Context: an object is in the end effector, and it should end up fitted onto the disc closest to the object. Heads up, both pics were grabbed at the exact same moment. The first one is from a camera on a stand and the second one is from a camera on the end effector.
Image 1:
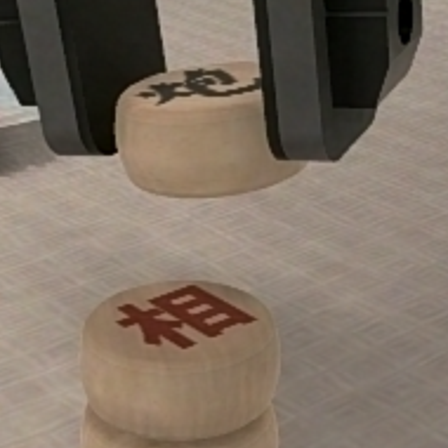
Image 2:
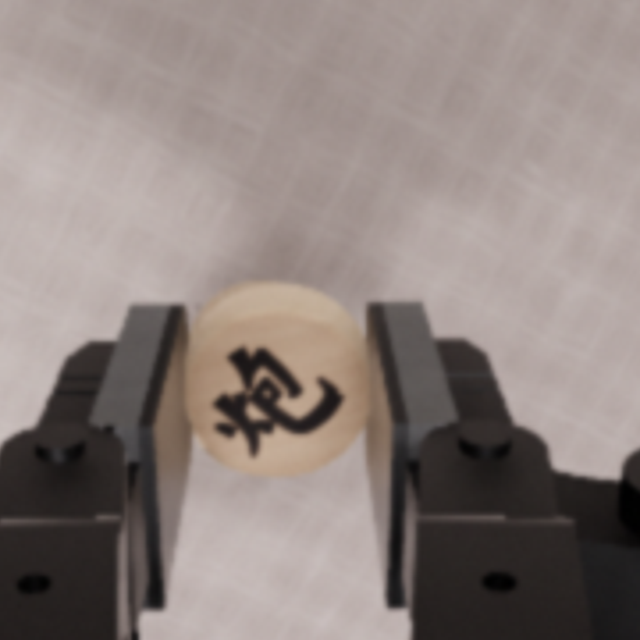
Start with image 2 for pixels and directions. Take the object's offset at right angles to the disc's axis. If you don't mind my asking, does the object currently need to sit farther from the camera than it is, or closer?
farther
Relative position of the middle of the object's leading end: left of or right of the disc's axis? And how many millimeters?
2.8 mm right
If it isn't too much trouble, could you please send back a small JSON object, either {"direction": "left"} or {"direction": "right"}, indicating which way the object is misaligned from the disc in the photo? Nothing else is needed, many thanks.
{"direction": "right"}
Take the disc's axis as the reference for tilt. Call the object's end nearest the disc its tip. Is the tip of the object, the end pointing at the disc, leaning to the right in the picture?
Yes
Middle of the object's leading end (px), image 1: (220, 168)
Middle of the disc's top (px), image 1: (178, 317)
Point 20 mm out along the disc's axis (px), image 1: (172, 161)
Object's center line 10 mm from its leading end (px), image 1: (211, 91)
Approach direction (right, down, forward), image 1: [0.02, 0.91, 0.42]
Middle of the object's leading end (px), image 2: (278, 363)
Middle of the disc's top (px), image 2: (268, 408)
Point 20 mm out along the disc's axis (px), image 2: (281, 472)
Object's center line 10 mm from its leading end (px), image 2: (278, 395)
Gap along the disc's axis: 14.5 mm
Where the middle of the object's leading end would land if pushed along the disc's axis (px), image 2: (269, 324)
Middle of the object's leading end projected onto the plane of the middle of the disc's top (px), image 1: (223, 273)
